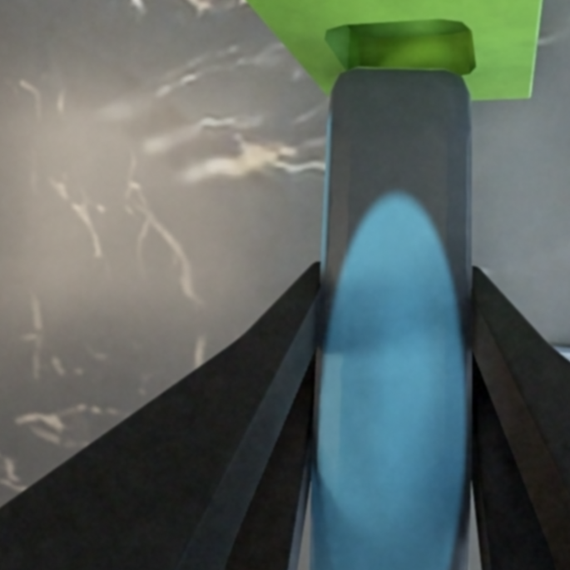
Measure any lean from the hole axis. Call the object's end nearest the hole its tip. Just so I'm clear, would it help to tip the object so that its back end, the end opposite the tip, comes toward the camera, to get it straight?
Yes
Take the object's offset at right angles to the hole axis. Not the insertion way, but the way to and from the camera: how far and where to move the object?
4 mm closer to the camera
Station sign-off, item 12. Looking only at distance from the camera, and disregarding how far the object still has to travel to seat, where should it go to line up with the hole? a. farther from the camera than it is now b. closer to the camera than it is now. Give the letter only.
b
